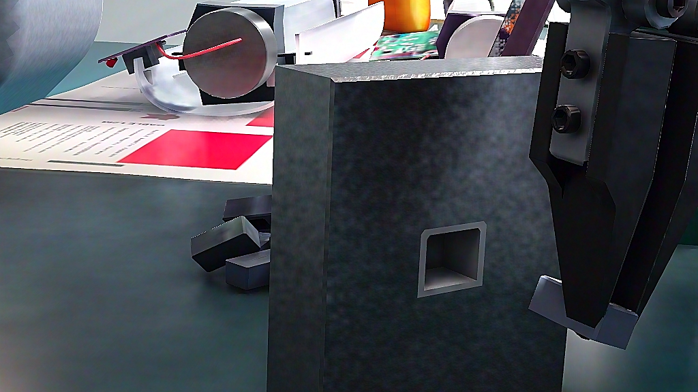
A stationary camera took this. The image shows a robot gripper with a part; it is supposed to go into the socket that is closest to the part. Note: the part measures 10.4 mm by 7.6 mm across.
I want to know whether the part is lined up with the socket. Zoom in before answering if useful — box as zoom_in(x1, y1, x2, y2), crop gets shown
zoom_in(330, 52, 670, 392)
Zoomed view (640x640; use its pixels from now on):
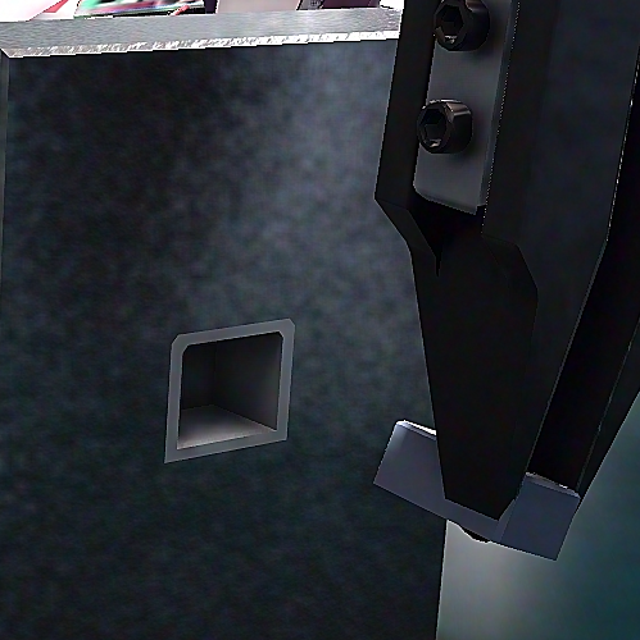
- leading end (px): (413, 459)
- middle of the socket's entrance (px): (230, 389)
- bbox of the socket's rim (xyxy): [177, 330, 283, 449]
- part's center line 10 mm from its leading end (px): (476, 488)
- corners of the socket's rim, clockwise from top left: (183, 345), (283, 330), (276, 430), (177, 449)
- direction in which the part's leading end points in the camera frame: [-0.52, -0.24, 0.82]
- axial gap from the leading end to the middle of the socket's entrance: 19.7 mm
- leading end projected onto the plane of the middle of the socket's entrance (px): (294, 412)

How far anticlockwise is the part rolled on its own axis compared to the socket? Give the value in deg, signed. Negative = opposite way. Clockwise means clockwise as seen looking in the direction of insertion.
-21

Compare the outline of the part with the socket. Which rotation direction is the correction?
Counterclockwise

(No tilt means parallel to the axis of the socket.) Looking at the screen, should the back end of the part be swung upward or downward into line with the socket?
upward

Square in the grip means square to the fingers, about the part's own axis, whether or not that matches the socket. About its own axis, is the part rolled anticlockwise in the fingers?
no

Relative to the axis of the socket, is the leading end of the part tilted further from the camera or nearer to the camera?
further

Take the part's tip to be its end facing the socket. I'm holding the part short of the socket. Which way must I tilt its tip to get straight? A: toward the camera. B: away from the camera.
A

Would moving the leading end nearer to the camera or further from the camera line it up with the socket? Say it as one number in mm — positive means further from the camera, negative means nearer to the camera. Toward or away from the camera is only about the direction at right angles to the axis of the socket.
-11.0

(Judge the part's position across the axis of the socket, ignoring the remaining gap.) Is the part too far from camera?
Yes
